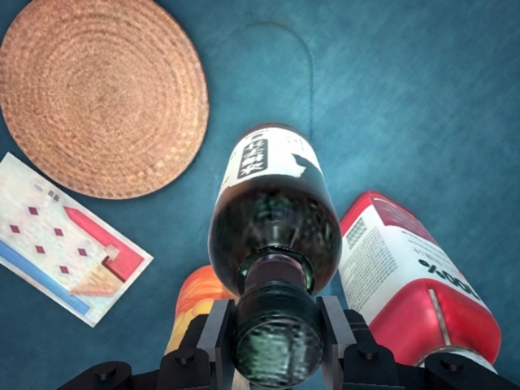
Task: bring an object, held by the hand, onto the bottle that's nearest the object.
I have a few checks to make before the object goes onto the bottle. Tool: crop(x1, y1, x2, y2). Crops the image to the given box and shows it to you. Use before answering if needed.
crop(220, 230, 360, 370)
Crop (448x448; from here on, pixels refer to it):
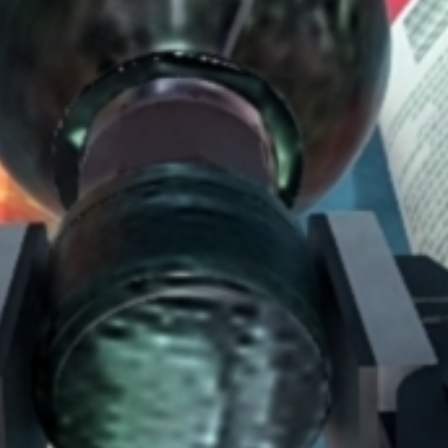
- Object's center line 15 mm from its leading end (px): (182, 374)
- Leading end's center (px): (178, 279)
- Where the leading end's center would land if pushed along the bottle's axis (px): (177, 220)
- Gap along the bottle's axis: 11.0 mm
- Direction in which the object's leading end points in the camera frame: [0.01, -0.35, 0.94]
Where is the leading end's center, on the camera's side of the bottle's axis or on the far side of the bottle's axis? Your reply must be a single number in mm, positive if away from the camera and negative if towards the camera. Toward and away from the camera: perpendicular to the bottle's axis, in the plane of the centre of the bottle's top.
-3.2
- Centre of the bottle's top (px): (179, 244)
